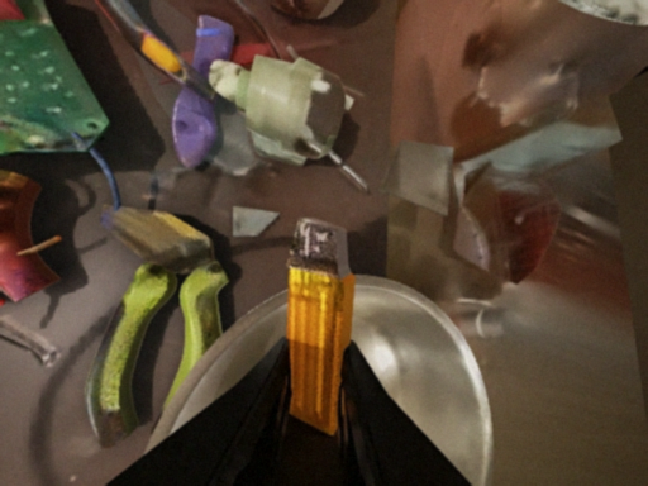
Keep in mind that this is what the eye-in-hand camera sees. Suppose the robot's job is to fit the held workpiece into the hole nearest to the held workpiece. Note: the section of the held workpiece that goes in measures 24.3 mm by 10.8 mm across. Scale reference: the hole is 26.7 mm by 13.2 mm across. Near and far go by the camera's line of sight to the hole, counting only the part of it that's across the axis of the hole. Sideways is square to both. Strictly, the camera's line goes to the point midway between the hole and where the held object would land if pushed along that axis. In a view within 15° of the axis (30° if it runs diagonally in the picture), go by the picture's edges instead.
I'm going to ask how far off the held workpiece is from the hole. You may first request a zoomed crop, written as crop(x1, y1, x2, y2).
crop(200, 166, 520, 486)
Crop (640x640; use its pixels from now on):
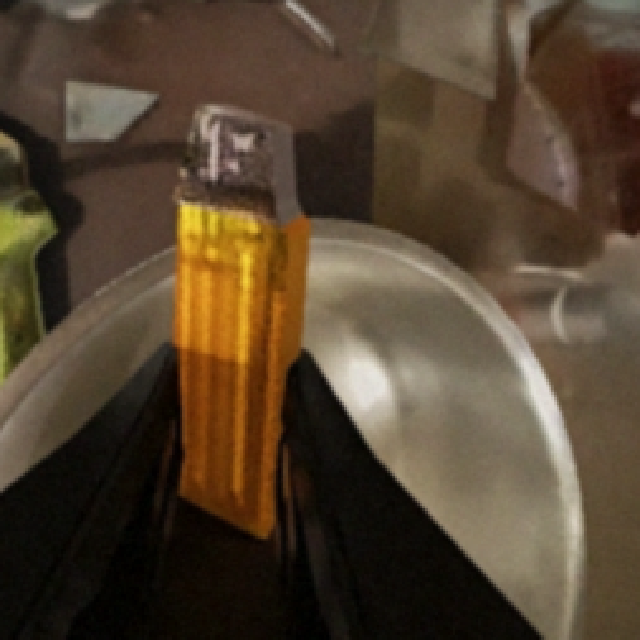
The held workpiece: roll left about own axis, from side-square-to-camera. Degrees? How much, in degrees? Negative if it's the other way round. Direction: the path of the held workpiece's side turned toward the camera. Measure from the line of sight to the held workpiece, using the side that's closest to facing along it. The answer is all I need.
24.8
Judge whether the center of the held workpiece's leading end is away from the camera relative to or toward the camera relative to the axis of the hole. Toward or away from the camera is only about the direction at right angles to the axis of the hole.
Toward
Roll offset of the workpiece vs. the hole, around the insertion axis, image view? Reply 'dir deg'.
cw 33.6
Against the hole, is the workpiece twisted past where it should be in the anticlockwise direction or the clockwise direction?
clockwise
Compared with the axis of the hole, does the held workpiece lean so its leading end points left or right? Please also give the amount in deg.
14.4° right
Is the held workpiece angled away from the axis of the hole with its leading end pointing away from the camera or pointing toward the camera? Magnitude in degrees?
1.1° toward
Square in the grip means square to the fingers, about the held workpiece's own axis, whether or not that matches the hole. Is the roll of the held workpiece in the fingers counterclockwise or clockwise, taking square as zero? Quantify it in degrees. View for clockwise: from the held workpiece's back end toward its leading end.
25.7° clockwise
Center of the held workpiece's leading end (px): [225, 496]
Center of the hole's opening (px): [236, 506]
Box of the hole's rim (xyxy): [174, 468, 299, 549]
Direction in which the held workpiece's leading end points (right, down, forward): [-0.09, 0.98, 0.16]
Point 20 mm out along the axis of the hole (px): [266, 437]
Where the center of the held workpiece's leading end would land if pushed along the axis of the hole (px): [221, 505]
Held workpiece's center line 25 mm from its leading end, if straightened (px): [263, 405]
